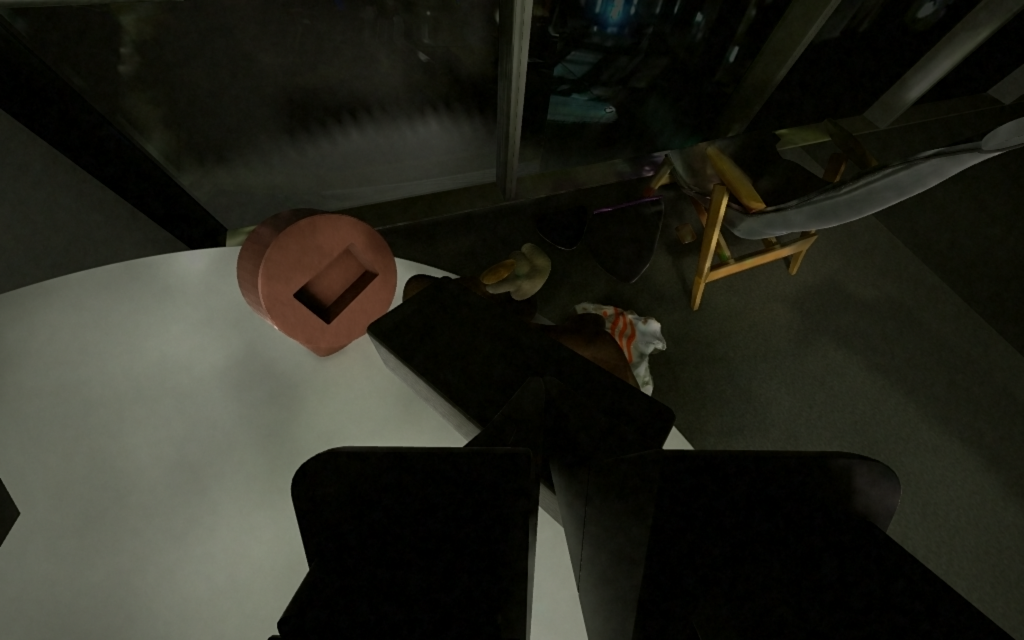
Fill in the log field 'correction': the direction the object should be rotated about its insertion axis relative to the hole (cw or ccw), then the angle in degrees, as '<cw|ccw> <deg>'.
ccw 12.5
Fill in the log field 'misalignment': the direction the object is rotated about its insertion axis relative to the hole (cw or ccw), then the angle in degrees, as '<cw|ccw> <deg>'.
cw 12.5
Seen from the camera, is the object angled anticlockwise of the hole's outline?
No
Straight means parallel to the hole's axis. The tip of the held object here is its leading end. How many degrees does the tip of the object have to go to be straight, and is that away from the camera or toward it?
5.1°, away from the camera
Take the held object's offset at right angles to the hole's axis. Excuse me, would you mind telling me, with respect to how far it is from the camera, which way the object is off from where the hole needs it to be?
Too near the camera
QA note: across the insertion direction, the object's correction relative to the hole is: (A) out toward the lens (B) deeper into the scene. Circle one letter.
B
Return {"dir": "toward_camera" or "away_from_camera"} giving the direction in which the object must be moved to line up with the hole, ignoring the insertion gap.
{"dir": "away_from_camera"}
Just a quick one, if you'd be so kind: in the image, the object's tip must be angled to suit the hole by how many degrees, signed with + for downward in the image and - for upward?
+10.0°
